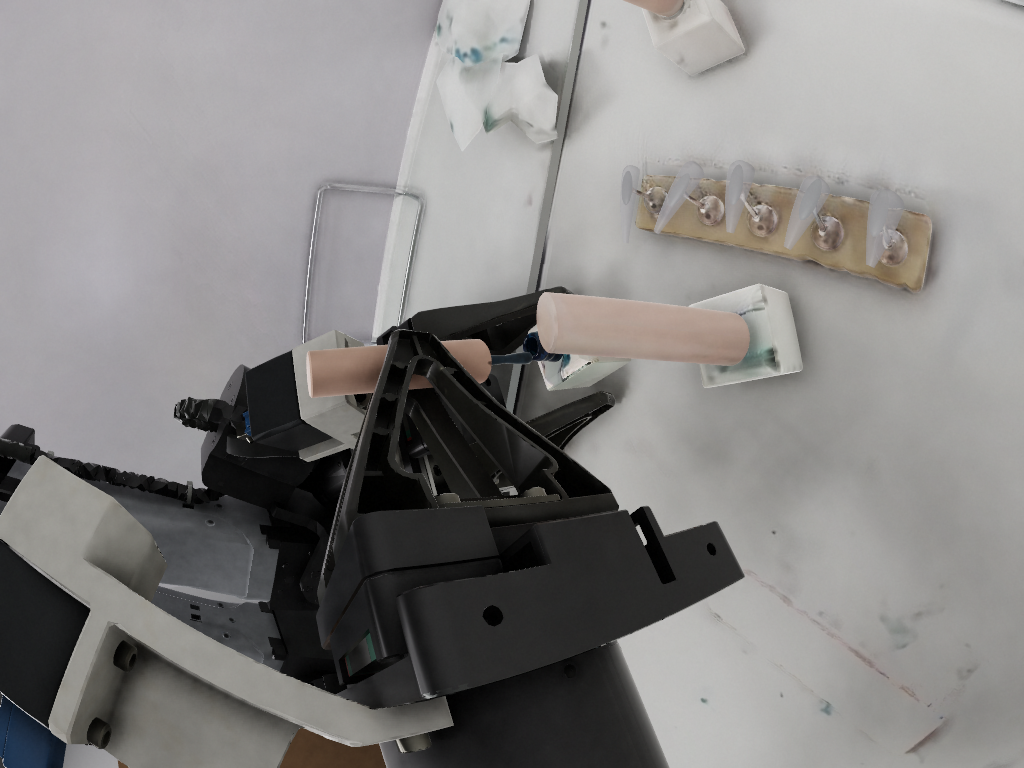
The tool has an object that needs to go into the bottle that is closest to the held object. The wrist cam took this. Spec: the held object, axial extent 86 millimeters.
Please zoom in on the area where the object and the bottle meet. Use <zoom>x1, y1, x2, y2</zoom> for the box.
<zoom>460, 300, 580, 420</zoom>
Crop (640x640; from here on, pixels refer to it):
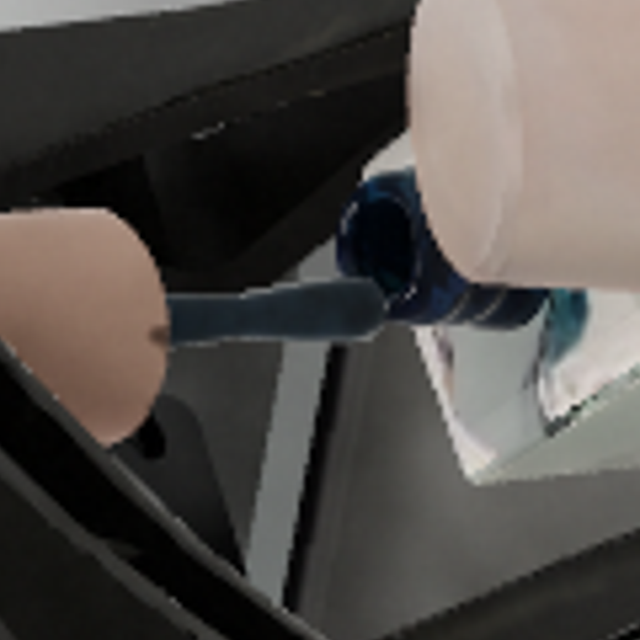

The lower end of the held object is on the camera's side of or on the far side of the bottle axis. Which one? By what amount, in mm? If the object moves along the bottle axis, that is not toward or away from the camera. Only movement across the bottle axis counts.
camera's side, 5.9 mm

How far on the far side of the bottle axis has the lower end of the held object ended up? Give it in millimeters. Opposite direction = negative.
-5.9

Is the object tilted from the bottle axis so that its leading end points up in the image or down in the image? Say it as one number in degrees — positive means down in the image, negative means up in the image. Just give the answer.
-1

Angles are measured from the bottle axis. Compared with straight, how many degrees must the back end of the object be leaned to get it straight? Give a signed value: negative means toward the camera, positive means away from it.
+3°

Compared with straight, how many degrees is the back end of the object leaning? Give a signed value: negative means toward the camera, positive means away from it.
-3°

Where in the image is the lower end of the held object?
(376, 307)

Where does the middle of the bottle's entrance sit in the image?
(377, 247)

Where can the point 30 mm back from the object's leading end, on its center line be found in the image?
(34, 331)

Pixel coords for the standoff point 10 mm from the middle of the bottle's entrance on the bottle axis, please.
(271, 249)

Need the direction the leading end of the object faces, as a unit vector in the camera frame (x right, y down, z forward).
[0.76, -0.09, 0.65]

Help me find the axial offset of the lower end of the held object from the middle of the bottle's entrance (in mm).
5.2 mm

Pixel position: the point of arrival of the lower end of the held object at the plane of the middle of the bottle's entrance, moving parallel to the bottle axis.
(430, 305)

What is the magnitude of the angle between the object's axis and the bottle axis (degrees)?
4°
